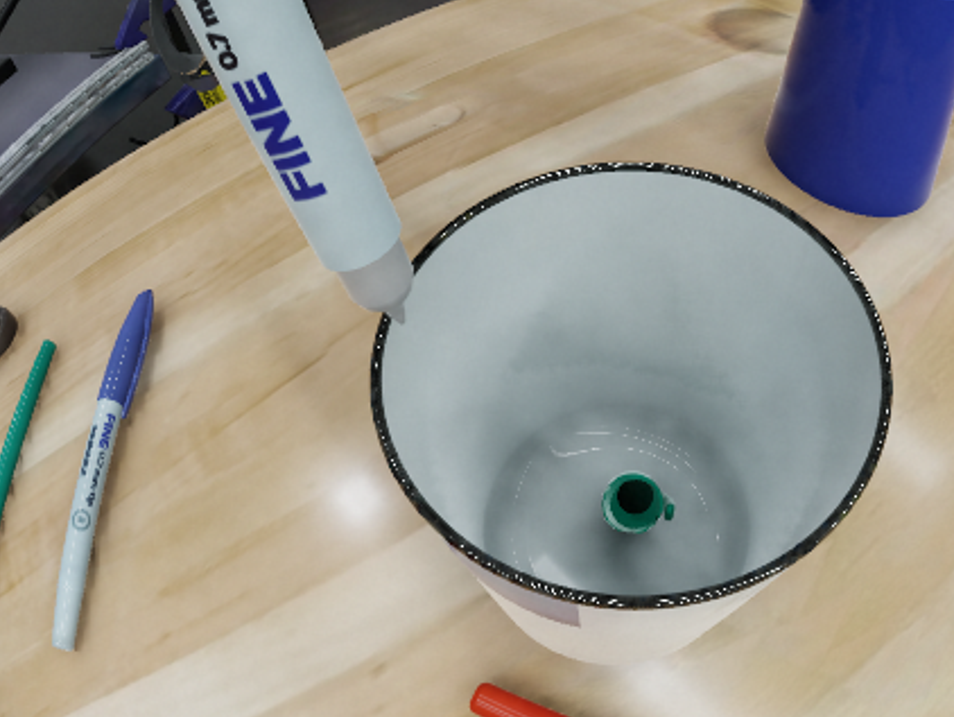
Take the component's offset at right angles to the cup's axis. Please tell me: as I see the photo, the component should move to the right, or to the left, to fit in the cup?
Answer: To the right
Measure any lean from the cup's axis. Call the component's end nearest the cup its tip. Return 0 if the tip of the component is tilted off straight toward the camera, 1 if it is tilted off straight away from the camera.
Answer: 0
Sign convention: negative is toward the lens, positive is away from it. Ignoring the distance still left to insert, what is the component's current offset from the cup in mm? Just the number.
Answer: 4.8
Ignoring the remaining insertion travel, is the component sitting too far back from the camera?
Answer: Yes.
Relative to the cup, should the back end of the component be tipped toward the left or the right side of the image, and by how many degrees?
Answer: Toward the right side, 5.7 degrees
